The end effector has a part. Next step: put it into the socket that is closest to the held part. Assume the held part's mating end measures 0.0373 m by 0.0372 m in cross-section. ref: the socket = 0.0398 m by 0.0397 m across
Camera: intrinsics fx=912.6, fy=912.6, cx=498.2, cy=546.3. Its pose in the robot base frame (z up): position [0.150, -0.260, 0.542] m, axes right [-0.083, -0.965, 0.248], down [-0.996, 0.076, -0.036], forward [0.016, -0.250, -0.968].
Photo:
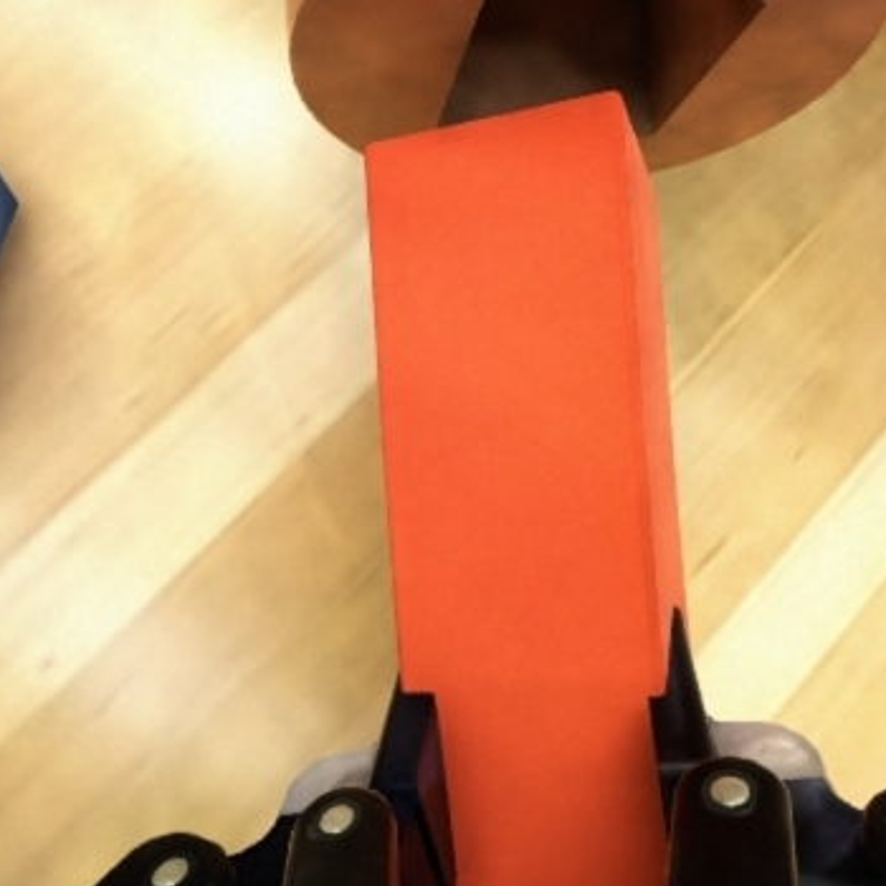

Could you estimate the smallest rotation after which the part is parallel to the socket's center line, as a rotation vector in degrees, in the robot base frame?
[0, 0, 0]

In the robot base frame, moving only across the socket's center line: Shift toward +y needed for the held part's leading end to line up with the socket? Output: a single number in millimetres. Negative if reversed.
-10.4

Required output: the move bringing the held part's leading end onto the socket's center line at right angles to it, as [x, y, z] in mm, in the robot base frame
[0.0, -10.4, 4.2]

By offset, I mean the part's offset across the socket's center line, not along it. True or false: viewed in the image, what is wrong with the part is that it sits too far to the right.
False

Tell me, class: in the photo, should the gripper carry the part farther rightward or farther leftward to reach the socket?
It should carry it farther rightward.

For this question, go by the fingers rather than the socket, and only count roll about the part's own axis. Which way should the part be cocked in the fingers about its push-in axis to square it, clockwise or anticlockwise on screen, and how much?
clockwise, 8°

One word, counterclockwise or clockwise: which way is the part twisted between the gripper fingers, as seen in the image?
counterclockwise

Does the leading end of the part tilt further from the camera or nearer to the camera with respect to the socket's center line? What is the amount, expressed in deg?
0°

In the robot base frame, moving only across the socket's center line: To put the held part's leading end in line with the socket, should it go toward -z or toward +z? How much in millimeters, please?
+z, 4.2 mm

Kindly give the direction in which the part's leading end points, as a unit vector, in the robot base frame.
[1.00, -0.01, 0.00]

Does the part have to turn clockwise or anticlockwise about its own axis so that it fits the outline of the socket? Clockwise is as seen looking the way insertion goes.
clockwise
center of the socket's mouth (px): x=586, y=70
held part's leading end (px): x=521, y=169
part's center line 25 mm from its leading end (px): x=533, y=329
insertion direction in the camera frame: [-0.08, -1.00, 0.02]
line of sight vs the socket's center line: 62°
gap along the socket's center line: 13.7 mm
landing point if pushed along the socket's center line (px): x=514, y=81
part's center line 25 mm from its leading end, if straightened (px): x=534, y=330
